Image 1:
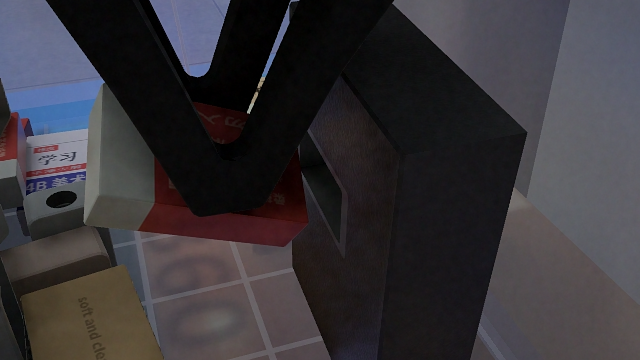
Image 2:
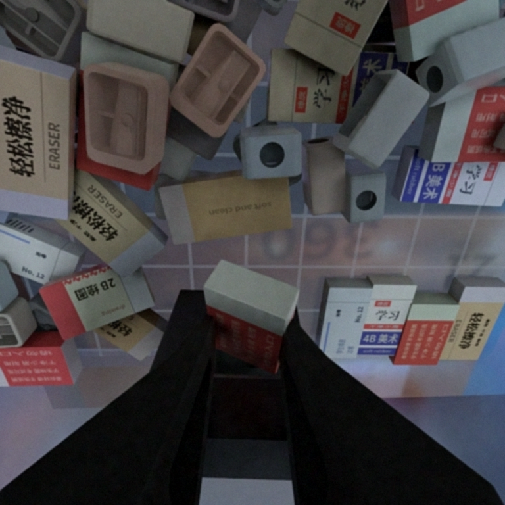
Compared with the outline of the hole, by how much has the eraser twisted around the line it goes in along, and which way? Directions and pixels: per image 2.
Clockwise, 22.9°.
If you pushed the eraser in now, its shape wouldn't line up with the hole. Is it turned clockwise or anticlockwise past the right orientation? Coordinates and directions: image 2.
It's turned clockwise past it.
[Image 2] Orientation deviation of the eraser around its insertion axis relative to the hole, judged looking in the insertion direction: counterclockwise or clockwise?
clockwise
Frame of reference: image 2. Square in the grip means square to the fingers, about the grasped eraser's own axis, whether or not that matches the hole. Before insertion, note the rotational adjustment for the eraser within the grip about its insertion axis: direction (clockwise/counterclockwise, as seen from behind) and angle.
Counterclockwise, 24.9°
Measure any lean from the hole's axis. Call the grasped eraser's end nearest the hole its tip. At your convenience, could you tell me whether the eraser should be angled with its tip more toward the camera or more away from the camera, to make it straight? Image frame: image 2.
Toward
